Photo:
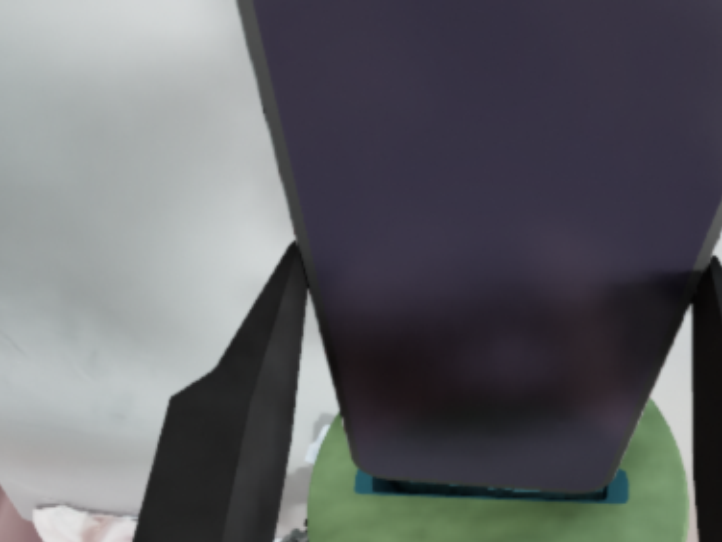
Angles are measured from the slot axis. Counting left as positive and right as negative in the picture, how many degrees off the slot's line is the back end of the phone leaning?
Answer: -14°

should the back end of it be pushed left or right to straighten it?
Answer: left

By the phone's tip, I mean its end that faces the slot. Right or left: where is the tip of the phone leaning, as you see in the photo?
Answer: left

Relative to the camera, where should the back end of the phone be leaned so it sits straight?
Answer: Toward the camera

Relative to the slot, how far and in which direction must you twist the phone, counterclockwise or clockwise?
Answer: Twist it 2° clockwise.

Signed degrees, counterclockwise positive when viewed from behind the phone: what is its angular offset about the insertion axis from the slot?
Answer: +2

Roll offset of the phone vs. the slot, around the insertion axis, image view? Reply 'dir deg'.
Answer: ccw 2

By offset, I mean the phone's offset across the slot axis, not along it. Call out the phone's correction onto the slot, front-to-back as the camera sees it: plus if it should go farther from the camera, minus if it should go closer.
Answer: +2 mm
